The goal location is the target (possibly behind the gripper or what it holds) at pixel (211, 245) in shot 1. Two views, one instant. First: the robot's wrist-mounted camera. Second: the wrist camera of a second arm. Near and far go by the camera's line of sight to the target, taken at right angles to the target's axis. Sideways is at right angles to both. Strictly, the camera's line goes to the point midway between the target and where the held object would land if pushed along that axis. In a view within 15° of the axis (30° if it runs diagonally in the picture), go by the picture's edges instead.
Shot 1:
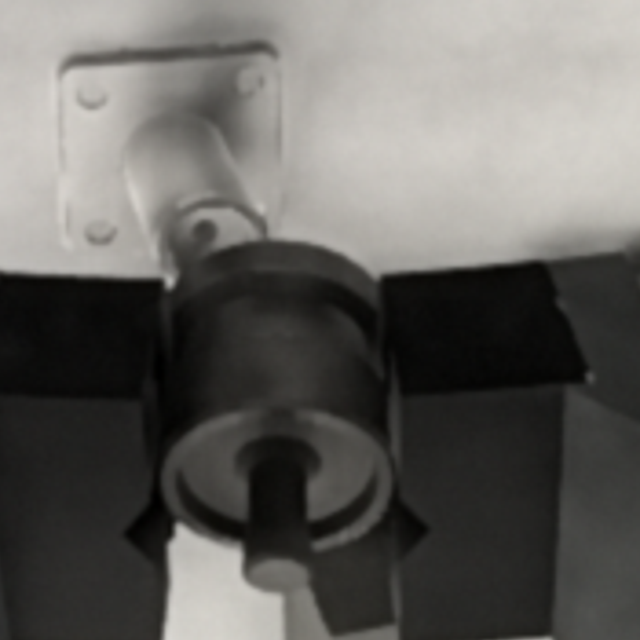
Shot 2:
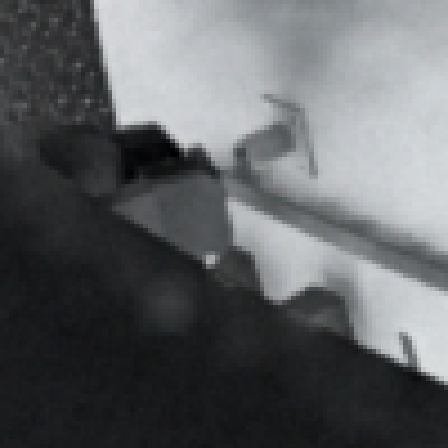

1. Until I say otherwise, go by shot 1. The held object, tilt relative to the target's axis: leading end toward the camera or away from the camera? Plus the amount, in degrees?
Toward, 3 degrees

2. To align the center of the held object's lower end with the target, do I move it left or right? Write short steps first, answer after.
Leading end at (275, 322), target at (211, 245)
Gap along the axis ≈ 11.1 mm
Pushed straight on, it lands at (237, 244)
Its miss has a component of 24.4 px right
Scale that way ≈ 14.14 px/mm
Offset = 24.4 / 14.14 = 1.7 mm
=> Left
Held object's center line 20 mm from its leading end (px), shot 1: (277, 547)
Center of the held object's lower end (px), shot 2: (212, 173)
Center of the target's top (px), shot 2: (241, 156)
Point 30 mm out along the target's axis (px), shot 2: (148, 195)
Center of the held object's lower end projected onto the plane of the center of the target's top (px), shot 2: (245, 159)
